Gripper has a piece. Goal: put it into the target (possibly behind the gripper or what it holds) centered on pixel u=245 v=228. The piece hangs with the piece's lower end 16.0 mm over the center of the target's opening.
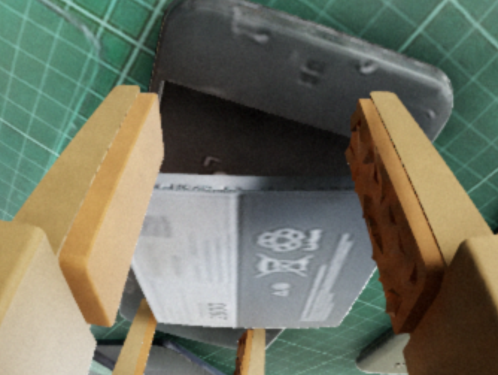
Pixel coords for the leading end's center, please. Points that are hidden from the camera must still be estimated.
[252, 268]
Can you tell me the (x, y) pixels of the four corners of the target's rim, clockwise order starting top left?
[160, 78], [417, 156], [297, 311], [128, 267]
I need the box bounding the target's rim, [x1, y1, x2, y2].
[128, 78, 417, 311]
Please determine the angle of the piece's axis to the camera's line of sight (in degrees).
64°
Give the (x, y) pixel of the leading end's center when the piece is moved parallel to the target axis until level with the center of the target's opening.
[258, 220]
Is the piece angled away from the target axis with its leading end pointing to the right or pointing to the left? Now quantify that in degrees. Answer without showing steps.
left, 6°
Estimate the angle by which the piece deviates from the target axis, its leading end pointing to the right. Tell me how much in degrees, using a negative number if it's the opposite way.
-6
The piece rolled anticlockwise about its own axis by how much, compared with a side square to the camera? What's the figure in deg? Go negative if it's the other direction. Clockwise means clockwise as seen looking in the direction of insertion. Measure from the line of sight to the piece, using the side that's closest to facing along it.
-2
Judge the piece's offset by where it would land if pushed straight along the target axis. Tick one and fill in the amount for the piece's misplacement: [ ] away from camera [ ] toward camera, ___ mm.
Toward camera, 4.4 mm
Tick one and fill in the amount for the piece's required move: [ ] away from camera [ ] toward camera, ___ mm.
Away from camera, 4.4 mm
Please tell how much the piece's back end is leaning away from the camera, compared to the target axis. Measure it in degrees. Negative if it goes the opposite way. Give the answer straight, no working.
7
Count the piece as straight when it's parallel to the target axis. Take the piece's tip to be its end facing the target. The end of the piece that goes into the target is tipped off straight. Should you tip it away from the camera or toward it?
away
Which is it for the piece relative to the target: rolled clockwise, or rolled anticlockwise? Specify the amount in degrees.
anticlockwise, 14°
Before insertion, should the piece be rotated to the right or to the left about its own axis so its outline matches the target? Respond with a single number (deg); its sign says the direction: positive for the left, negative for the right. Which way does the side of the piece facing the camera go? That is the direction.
-14
